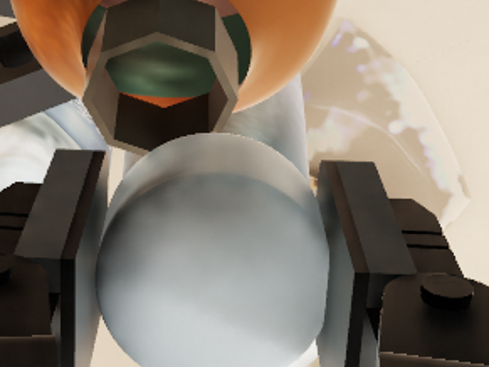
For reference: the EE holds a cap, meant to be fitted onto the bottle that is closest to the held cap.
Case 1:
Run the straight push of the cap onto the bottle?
Not yet. Swing the cap's back end 17 deg farther from the camera, pivoting on its leading end. Shift the cap 9 mm left and 1 mm closer to the camera. Then push it straight on.
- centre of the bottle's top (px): (159, 100)
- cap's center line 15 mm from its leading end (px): (213, 281)
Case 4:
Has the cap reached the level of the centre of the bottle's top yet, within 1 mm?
no
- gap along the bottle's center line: 30 mm
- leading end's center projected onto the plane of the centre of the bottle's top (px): (213, 107)
